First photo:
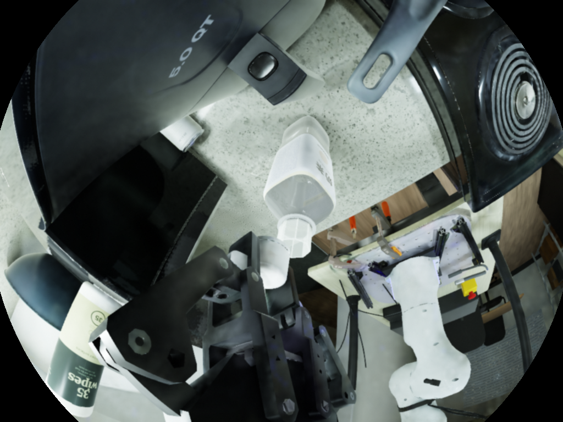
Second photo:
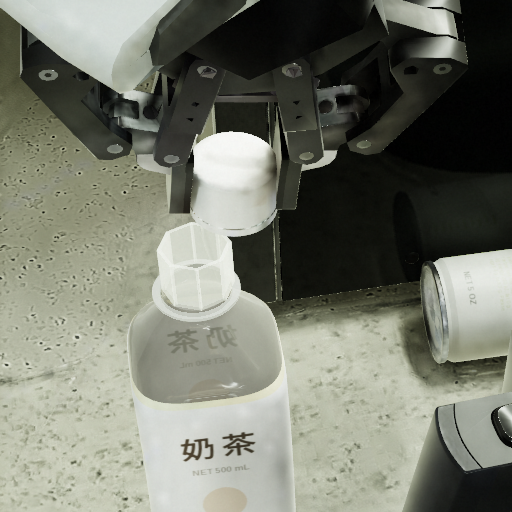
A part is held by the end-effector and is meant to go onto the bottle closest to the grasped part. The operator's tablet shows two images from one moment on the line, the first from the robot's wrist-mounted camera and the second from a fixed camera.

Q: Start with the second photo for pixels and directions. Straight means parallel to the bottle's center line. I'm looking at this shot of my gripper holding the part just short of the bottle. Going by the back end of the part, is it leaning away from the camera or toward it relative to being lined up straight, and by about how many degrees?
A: Toward the camera, 3°

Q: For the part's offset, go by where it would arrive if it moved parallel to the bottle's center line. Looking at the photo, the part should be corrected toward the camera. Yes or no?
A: Yes

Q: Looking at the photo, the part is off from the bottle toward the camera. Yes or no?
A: No

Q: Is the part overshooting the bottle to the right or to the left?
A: right

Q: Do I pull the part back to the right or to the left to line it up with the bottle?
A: left

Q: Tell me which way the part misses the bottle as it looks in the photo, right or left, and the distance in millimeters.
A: Right, 14.8 millimeters

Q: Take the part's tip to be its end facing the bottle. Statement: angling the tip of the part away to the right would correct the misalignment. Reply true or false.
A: true

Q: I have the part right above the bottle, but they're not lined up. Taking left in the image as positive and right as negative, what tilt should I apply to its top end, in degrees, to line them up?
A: 3°
